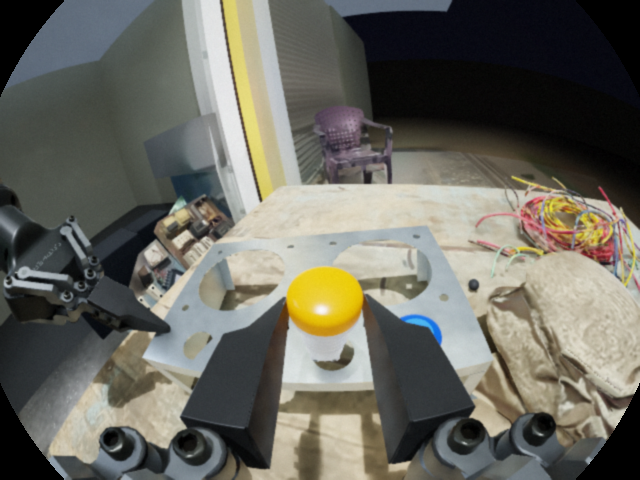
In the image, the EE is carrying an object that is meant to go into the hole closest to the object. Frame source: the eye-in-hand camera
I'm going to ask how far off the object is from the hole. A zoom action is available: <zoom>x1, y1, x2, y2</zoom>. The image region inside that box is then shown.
<zoom>240, 270, 380, 410</zoom>
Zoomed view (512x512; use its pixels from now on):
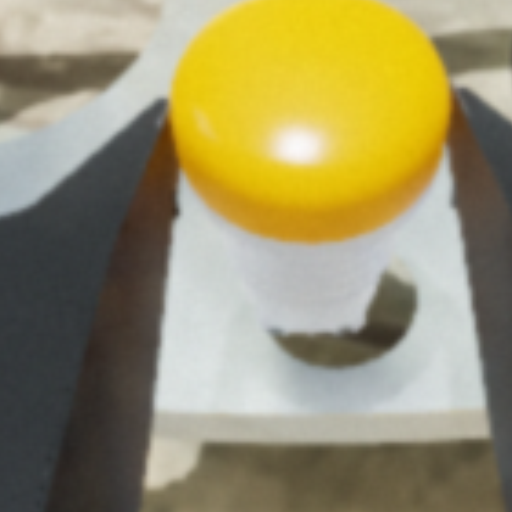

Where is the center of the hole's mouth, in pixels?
(340, 301)

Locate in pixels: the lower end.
(310, 301)

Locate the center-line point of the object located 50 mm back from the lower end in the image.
(310, 67)

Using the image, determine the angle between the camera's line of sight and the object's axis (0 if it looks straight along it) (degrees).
26 degrees

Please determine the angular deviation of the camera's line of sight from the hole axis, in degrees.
31 degrees

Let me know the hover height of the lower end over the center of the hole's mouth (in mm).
2.2 mm

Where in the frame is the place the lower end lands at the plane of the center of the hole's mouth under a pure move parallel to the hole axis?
(312, 309)

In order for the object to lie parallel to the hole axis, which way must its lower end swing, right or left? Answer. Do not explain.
Right

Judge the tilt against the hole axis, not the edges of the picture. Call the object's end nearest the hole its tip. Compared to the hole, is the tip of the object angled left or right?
Left.

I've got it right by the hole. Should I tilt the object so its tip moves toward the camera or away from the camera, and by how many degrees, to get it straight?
Tip toward the camera, 7°

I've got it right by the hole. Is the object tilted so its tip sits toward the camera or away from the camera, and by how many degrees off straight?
Tip away from the camera, 7°
